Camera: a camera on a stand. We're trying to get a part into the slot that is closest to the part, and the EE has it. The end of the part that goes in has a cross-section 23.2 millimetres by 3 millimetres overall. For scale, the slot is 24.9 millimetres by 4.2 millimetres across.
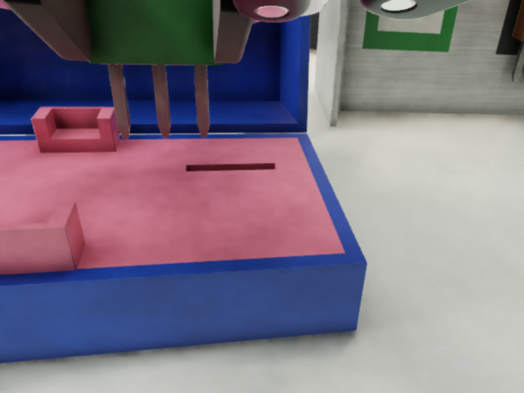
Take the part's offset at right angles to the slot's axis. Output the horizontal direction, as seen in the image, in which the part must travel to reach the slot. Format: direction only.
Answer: right
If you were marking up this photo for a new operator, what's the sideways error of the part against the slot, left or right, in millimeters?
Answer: Left, 17.1 mm
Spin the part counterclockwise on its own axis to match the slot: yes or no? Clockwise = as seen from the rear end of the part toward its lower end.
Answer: No
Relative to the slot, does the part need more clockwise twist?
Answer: Yes.
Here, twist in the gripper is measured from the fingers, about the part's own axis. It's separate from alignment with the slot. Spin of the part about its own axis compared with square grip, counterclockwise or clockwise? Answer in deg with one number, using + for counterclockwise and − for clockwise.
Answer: 2
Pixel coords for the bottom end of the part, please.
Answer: x=165, y=137
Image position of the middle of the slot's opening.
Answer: x=231, y=167
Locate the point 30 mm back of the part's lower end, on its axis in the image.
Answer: x=153, y=16
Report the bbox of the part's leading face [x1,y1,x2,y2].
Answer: [122, 135, 207, 139]
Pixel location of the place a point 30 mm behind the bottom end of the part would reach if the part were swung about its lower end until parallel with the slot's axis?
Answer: x=152, y=16
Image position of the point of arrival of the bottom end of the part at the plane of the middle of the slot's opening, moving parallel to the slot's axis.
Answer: x=168, y=165
